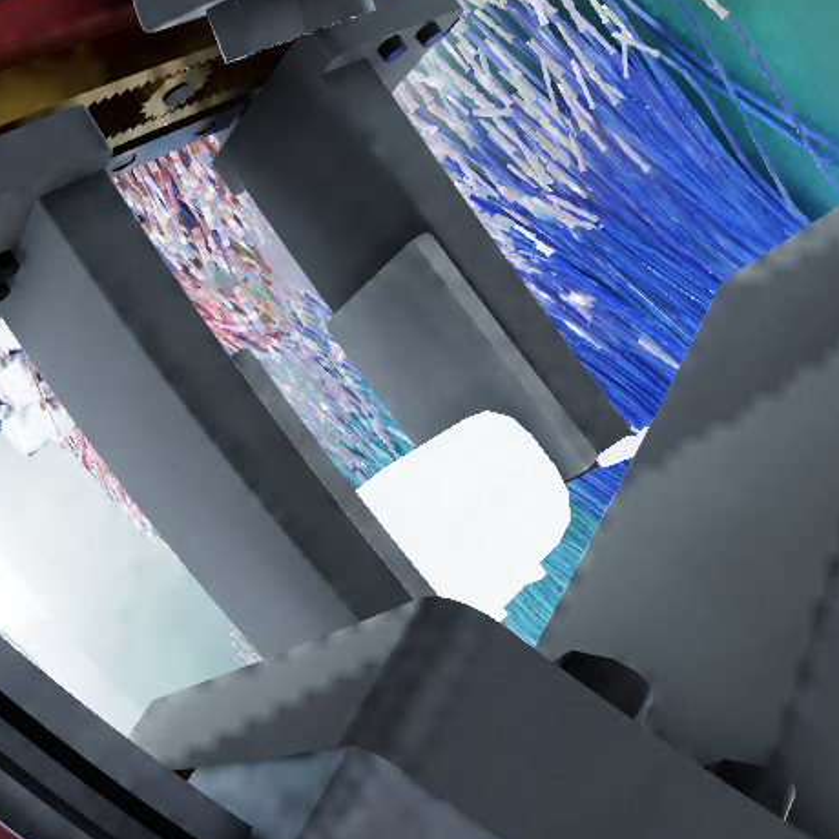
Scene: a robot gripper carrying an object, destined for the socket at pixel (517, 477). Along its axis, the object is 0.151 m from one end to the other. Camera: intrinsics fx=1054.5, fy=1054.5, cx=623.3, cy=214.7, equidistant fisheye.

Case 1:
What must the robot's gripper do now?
Move the object 2.7 mm up in the image and 2.1 mm closer to the camera. Then push it straight in.

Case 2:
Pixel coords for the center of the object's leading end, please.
(602, 460)

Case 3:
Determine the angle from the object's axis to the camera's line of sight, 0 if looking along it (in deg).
43

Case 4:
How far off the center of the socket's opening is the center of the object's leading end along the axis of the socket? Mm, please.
12.7 mm

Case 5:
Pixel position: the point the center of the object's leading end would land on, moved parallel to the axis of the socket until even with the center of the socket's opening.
(539, 491)

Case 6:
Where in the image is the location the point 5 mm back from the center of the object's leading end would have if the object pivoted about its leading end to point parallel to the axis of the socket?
(630, 447)
